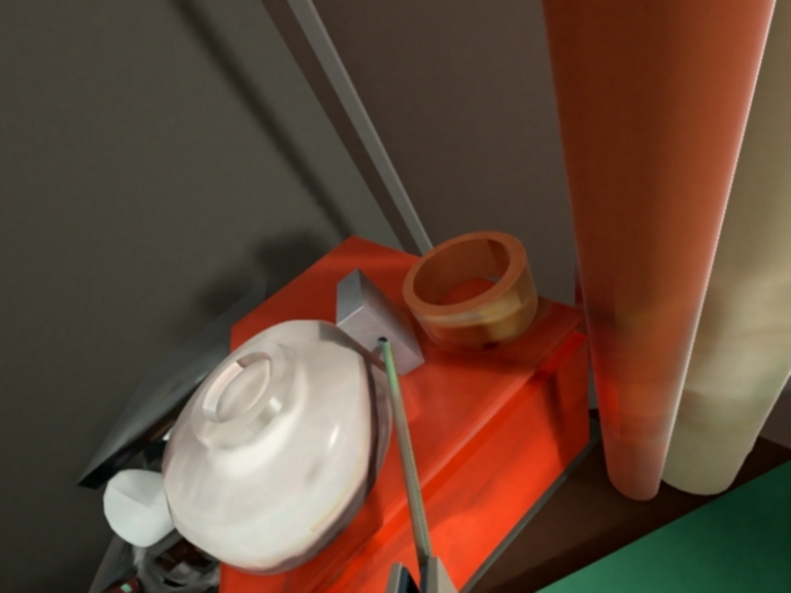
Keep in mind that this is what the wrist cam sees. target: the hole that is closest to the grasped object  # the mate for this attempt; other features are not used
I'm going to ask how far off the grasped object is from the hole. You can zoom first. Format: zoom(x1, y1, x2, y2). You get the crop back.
zoom(320, 290, 430, 400)
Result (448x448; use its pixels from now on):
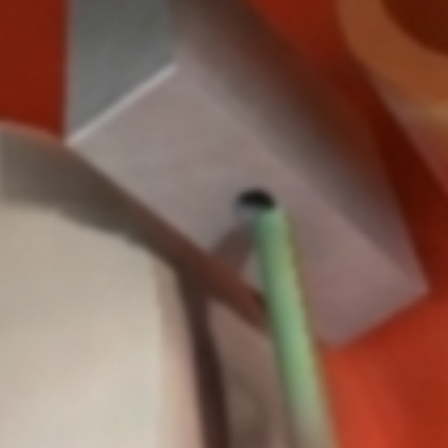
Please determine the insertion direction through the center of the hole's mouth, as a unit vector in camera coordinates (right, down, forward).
[-0.17, -0.55, 0.82]
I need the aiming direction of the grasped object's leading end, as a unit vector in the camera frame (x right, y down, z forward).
[-0.18, -0.72, 0.67]
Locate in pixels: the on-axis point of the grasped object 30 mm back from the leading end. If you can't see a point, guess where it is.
(303, 390)
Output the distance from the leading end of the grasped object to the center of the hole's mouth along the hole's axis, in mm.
6.6 mm
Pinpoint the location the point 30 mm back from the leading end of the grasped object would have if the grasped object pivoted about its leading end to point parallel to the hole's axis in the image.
(302, 365)
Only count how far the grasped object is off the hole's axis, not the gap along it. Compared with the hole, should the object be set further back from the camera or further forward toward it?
Further back
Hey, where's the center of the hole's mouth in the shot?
(253, 206)
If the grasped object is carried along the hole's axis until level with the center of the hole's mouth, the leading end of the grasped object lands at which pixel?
(266, 194)
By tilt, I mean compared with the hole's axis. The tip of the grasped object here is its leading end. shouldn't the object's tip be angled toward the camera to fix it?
no
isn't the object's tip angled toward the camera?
yes
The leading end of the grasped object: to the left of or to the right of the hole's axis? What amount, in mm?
right, 2.7 mm
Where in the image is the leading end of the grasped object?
(272, 220)
